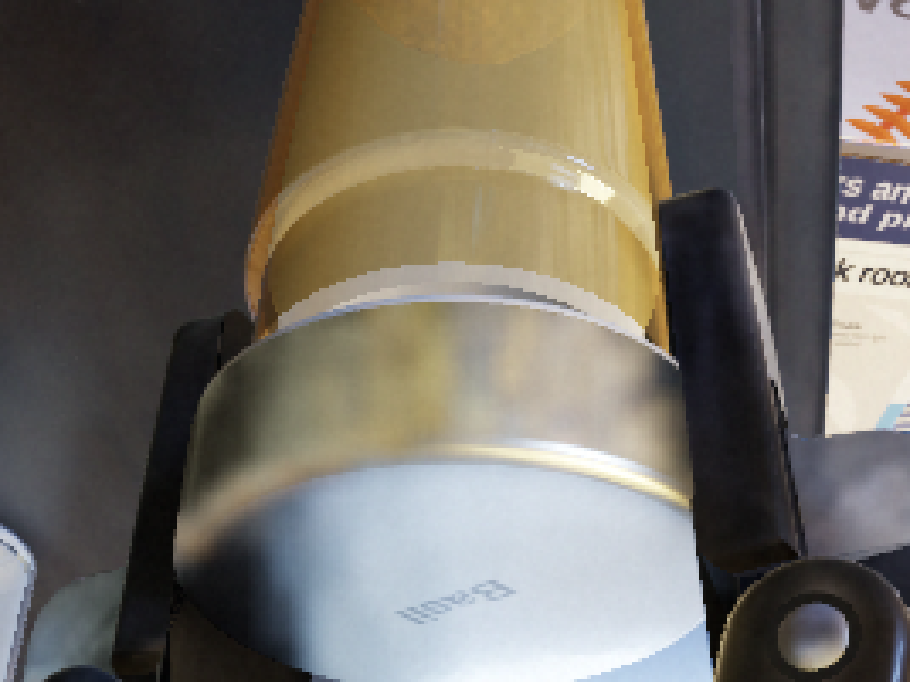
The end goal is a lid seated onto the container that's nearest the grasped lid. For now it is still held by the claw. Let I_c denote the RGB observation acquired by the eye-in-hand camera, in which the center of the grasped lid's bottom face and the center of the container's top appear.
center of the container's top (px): (461, 316)
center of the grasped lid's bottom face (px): (454, 459)
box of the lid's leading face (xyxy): [191, 290, 715, 574]
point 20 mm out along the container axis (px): (456, 490)
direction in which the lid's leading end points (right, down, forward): [-0.05, -0.77, 0.64]
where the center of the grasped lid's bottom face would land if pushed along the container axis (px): (460, 290)
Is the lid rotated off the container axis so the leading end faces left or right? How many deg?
1 deg left
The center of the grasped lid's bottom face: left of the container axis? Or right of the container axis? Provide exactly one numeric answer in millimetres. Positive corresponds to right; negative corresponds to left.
-0.3
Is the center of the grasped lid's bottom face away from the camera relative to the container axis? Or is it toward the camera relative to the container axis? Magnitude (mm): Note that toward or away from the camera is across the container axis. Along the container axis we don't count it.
3.7 mm toward
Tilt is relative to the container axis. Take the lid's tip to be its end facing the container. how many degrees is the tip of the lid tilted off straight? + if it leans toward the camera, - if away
+2°
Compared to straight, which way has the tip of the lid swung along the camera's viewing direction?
Toward the camera
